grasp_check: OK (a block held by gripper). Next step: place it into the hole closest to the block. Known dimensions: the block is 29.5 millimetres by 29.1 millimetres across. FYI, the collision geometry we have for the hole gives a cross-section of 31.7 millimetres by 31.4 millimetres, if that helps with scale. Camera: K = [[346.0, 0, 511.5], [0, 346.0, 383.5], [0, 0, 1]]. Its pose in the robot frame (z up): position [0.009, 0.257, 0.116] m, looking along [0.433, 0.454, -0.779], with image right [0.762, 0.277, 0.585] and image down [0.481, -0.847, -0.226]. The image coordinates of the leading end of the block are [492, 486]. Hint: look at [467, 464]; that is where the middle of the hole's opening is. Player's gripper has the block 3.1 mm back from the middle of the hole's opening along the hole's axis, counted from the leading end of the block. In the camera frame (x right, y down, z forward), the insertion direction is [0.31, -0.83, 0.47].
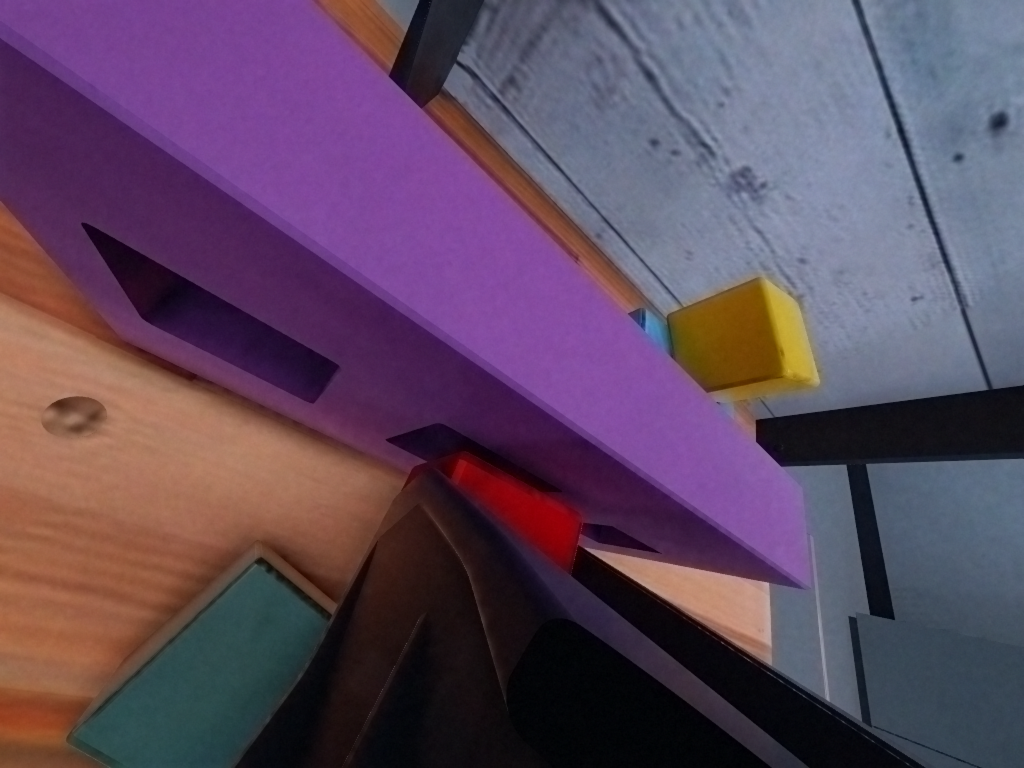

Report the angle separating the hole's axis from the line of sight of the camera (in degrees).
76.6
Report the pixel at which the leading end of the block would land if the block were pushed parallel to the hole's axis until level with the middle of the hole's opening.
[497, 473]
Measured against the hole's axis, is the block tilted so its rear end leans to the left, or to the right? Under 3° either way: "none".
none
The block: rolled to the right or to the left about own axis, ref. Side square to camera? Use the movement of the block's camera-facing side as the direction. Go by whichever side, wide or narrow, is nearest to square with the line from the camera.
Right
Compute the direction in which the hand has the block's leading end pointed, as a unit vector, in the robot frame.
[0.07, 1.00, -0.01]
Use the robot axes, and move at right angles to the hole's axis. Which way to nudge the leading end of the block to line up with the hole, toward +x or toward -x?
-x
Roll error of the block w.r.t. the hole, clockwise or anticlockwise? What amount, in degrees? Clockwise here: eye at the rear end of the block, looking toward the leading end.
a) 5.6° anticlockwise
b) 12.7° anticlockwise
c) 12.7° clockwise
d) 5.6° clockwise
a
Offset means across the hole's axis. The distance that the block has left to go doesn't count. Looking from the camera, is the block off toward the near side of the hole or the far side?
Near side
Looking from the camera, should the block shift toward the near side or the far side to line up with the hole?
Far side
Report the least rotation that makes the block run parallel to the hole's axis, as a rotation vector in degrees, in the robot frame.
[1, 0, 2]
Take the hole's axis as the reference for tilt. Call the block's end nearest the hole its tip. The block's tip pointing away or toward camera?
away
